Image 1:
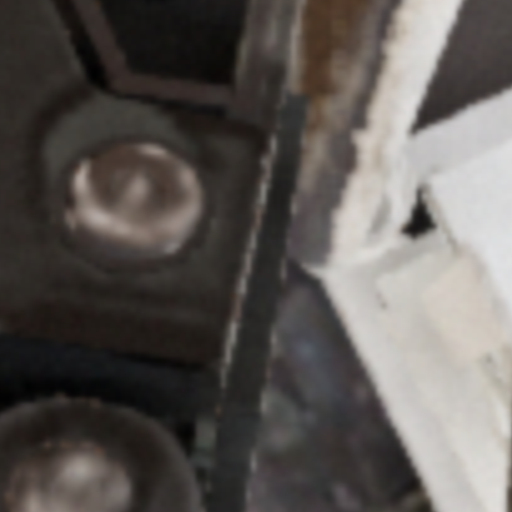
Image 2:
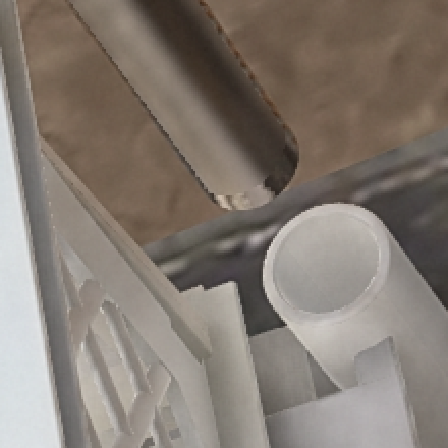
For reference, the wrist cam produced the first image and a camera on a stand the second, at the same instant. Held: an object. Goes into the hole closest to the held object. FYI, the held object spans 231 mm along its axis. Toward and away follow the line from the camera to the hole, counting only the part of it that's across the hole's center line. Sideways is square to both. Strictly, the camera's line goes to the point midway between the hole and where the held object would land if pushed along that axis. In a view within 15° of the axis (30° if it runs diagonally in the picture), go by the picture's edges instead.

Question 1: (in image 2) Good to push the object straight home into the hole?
No. Shift the object 9.2 mm nearer to the camera. Then slide it straight in.
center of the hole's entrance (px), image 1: (352, 189)
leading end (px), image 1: (318, 216)
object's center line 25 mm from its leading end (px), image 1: (325, 189)
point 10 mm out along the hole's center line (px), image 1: (356, 181)
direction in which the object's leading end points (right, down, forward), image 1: [-0.02, 0.19, 0.98]
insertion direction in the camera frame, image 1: [-0.01, 0.16, 0.99]
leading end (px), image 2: (248, 161)
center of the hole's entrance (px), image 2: (325, 262)
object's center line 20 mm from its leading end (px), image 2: (202, 96)
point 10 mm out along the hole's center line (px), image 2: (302, 232)
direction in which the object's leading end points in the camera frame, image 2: [0.32, 0.45, 0.83]
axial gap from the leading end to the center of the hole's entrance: 19.3 mm
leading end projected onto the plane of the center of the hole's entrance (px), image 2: (294, 222)
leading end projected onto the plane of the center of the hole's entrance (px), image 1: (314, 231)
